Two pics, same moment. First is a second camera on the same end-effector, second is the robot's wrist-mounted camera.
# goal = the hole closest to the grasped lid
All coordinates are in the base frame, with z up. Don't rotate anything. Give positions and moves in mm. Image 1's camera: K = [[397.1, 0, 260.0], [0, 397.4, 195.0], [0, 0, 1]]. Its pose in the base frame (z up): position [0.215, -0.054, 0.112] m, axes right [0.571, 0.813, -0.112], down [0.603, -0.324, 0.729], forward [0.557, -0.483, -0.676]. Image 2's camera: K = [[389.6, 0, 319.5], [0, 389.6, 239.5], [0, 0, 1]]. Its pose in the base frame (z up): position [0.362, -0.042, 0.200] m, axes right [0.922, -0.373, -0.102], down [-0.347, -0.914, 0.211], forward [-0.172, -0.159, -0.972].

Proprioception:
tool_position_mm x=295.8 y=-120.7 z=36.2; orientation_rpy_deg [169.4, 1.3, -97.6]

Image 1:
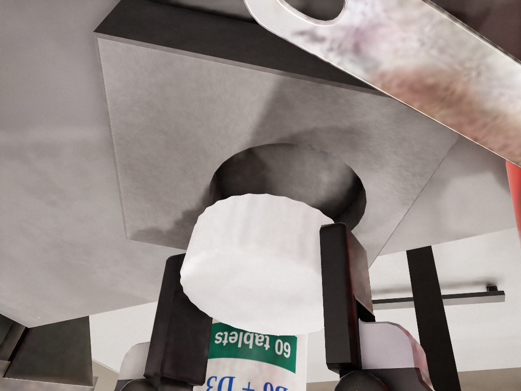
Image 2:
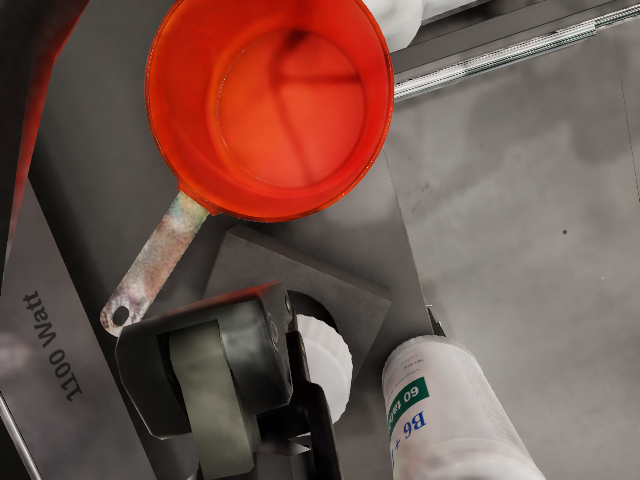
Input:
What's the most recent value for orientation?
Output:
[169.4, 1.3, -97.6]
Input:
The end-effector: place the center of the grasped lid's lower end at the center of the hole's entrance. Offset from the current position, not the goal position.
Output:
x=-4.7 y=8.4 z=-12.0
